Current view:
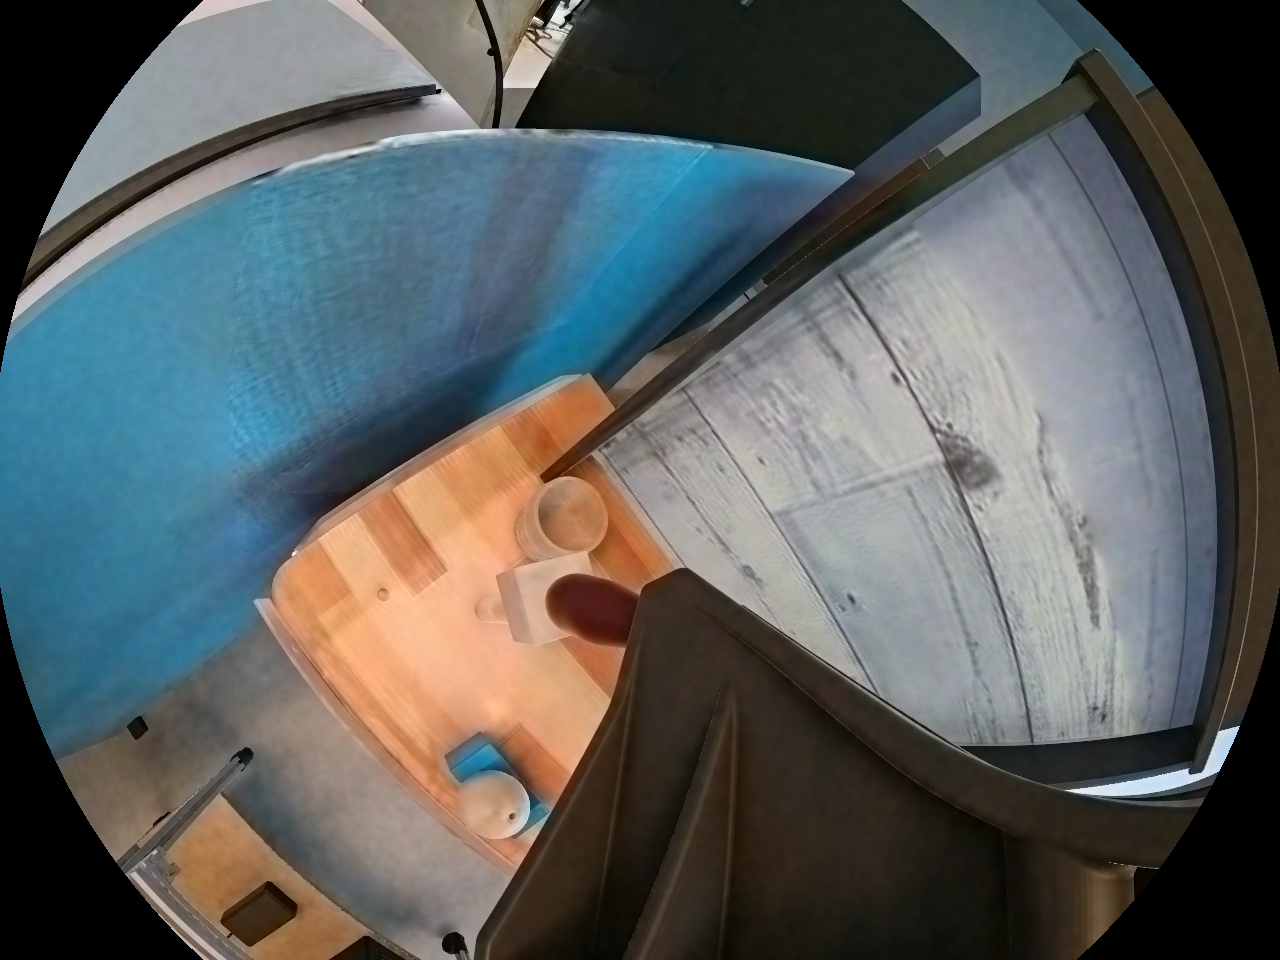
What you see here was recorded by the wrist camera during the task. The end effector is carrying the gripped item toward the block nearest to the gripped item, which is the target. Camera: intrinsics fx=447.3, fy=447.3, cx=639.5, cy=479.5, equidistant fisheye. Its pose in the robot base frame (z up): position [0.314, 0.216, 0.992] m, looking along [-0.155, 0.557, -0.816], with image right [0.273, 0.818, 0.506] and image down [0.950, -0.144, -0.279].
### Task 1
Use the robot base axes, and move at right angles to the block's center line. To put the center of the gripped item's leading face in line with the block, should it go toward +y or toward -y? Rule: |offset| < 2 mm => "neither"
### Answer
+y
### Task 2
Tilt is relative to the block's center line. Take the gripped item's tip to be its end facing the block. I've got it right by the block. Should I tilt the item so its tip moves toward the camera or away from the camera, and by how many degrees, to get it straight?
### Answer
Tip away from the camera, 3.6°
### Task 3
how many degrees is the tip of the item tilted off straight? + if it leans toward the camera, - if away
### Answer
+3.6°
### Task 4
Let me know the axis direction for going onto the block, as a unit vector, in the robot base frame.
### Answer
[0.00, 0.00, -1.00]
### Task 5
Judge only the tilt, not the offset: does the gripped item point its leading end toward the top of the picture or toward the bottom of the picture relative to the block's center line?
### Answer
up
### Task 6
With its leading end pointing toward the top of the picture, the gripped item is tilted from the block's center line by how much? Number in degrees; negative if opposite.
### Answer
11.6
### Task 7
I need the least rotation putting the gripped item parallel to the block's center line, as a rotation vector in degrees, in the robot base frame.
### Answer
[2, -12, 0]
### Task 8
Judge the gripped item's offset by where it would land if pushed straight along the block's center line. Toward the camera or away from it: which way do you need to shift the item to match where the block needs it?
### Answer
Away
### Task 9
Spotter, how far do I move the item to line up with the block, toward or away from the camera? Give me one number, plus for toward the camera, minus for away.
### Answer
-4.4 mm
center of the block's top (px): (562, 596)
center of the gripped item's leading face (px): (567, 600)
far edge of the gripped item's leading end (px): (590, 597)
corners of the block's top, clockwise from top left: (513, 566), (587, 549), (608, 622), (535, 646)
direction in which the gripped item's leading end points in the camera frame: [-0.58, 0.08, 0.81]
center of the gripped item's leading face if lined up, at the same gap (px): (579, 594)
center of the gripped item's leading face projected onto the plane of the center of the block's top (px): (550, 602)
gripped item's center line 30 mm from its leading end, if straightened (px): (610, 595)
